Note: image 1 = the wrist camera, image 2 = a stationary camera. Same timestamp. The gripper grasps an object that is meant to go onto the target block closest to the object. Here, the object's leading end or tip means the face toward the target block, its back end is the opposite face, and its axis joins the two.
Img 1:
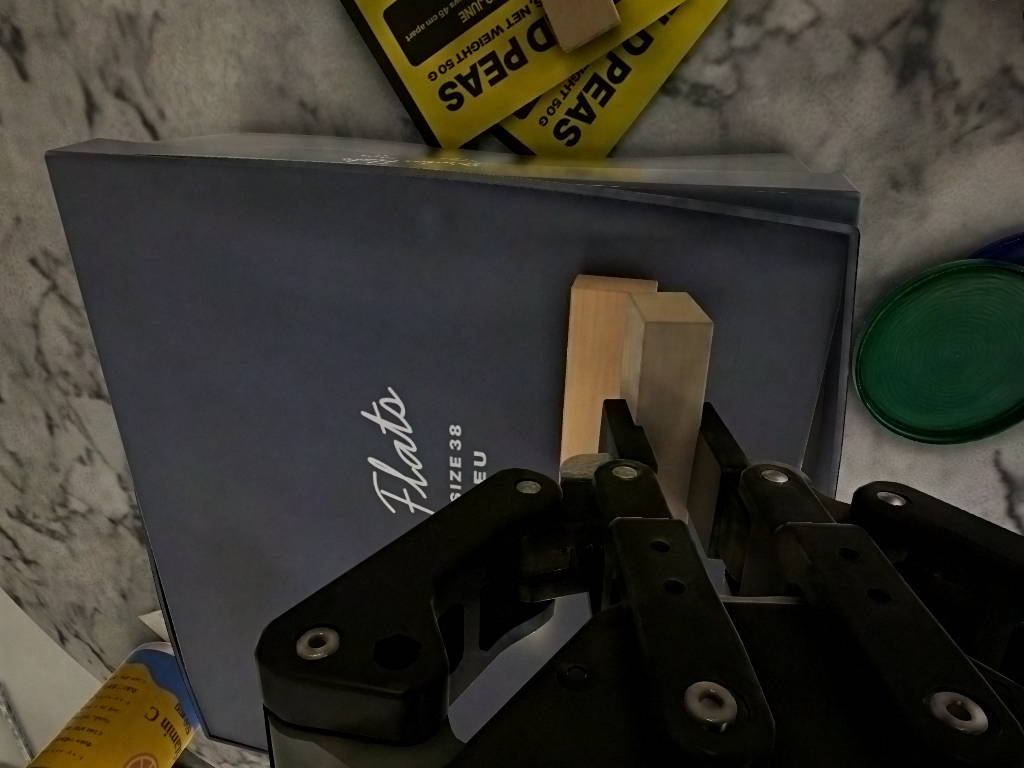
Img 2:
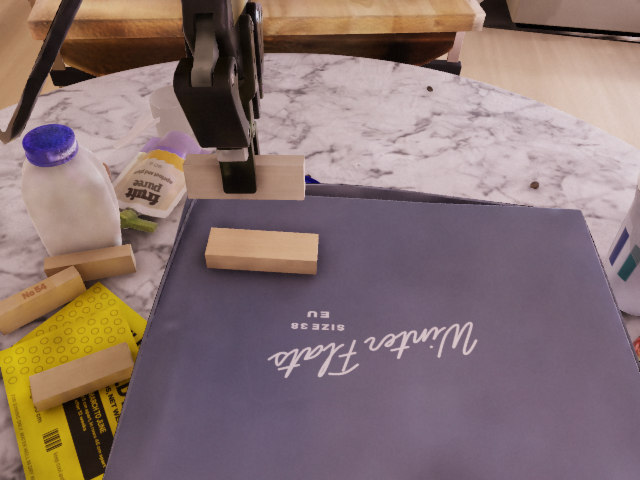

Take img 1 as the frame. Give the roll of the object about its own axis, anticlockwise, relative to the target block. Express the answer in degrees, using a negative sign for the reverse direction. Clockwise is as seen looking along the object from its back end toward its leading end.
+1
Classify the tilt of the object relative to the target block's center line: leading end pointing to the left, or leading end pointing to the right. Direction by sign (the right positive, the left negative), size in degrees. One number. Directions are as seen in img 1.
-11
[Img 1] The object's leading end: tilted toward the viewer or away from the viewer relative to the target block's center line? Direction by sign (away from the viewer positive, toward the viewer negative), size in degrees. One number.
+3
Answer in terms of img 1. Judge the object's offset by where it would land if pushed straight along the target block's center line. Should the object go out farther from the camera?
Yes
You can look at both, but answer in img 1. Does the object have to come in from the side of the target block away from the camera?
No
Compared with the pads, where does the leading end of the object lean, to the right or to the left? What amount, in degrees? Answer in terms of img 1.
0 degrees
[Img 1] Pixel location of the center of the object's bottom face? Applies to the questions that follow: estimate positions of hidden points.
[644, 430]
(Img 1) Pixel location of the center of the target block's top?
[602, 403]
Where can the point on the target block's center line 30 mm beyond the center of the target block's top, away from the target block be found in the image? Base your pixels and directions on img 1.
[592, 450]
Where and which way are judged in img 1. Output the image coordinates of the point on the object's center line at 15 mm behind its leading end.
[654, 457]
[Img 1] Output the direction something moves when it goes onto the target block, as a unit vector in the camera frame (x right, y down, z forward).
[0.22, -0.41, 0.88]
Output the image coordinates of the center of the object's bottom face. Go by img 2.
[247, 193]
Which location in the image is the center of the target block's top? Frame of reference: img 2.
[262, 243]
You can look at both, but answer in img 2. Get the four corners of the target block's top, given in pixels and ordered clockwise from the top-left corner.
[210, 226], [318, 233], [317, 261], [203, 254]
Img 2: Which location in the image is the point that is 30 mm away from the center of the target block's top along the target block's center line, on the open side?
[261, 213]
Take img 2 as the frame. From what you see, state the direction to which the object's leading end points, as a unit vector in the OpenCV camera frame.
[0.00, 0.80, 0.60]
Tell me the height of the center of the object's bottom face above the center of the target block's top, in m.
0.034
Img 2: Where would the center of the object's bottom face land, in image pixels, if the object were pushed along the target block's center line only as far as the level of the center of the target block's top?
[250, 228]
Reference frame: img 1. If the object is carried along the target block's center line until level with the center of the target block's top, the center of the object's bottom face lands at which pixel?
[649, 378]
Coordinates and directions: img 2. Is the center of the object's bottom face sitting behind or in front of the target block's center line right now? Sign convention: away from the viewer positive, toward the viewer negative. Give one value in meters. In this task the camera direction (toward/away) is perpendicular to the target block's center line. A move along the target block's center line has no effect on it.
+0.015
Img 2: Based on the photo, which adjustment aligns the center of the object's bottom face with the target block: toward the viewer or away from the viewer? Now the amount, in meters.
0.015 m toward
